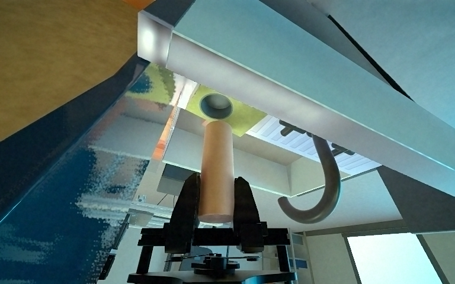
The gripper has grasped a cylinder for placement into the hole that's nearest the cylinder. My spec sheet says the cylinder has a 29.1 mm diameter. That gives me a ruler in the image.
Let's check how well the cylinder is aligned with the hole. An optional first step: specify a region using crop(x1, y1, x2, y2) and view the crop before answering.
crop(120, 50, 330, 260)
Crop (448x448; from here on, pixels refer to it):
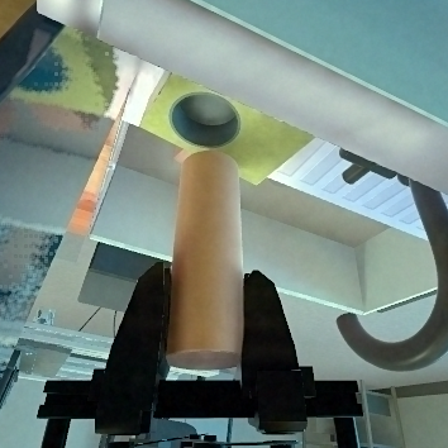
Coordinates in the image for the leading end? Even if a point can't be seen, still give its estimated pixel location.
(210, 170)
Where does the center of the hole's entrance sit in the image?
(204, 122)
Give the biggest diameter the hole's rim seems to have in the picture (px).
67 px
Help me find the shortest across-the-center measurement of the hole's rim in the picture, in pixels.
51 px
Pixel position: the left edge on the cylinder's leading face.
(181, 167)
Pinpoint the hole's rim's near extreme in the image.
(209, 95)
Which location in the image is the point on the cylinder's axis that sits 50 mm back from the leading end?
(207, 259)
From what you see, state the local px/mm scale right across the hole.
2.0
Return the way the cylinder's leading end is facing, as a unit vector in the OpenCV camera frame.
[-0.02, -0.79, 0.62]
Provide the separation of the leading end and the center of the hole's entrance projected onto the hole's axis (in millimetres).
15.3 mm
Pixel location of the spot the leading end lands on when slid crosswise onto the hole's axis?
(200, 144)
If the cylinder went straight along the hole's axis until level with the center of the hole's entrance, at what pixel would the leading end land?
(213, 149)
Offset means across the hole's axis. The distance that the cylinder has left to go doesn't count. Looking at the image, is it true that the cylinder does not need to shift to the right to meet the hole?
Yes
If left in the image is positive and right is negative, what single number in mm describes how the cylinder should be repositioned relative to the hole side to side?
+6.7 mm
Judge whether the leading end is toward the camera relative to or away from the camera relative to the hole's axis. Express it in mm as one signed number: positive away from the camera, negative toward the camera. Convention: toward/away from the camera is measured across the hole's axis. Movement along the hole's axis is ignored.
17.5
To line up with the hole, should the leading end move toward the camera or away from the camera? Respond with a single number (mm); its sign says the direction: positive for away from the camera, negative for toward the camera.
-17.5
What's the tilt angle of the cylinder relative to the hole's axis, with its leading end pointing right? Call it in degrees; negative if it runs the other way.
-6
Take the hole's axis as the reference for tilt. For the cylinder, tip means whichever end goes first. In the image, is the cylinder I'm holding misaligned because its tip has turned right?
No
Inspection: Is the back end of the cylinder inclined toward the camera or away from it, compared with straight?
The back end is inclined 2° toward the camera.
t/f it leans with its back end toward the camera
true
